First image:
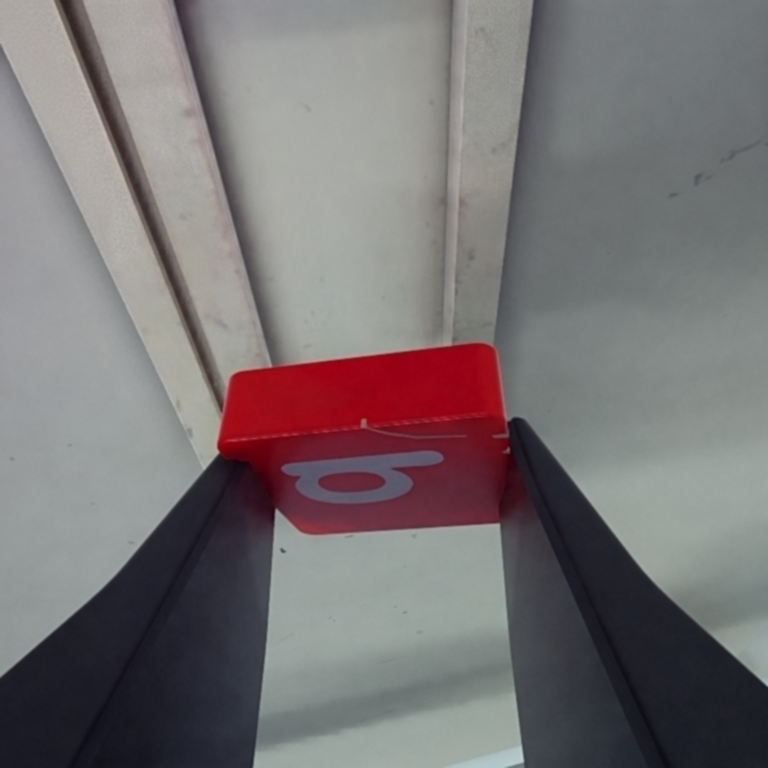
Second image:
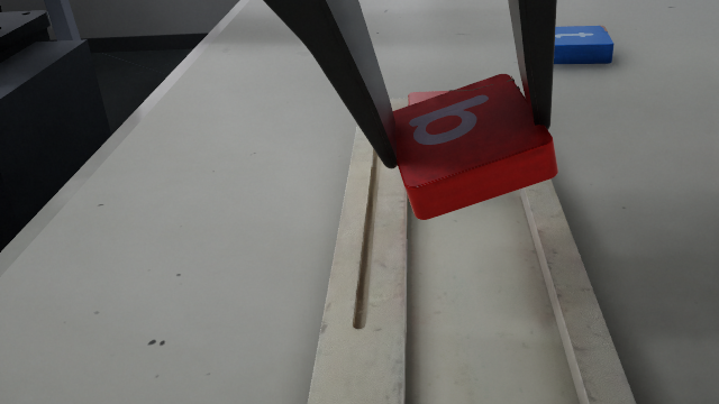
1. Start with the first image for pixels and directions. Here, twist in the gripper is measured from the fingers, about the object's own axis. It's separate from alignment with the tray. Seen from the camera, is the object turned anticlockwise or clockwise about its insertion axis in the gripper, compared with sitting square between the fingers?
Anticlockwise
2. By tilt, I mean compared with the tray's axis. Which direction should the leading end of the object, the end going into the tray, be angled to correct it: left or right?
left
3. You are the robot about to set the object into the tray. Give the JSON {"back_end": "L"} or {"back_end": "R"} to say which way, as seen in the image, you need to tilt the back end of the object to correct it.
{"back_end": "R"}
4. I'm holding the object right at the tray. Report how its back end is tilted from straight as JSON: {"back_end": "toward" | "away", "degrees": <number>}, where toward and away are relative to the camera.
{"back_end": "away", "degrees": 9}
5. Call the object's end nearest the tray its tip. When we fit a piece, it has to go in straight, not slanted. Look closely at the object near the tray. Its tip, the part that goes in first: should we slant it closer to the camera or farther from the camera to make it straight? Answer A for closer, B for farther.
B
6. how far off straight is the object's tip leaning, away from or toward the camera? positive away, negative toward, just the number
-9°
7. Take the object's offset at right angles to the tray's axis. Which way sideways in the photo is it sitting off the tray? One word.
left
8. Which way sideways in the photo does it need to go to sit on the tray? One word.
right
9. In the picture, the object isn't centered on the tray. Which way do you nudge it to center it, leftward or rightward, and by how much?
Rightward, 2 mm
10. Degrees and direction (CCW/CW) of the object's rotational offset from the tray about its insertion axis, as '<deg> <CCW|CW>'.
10 CCW
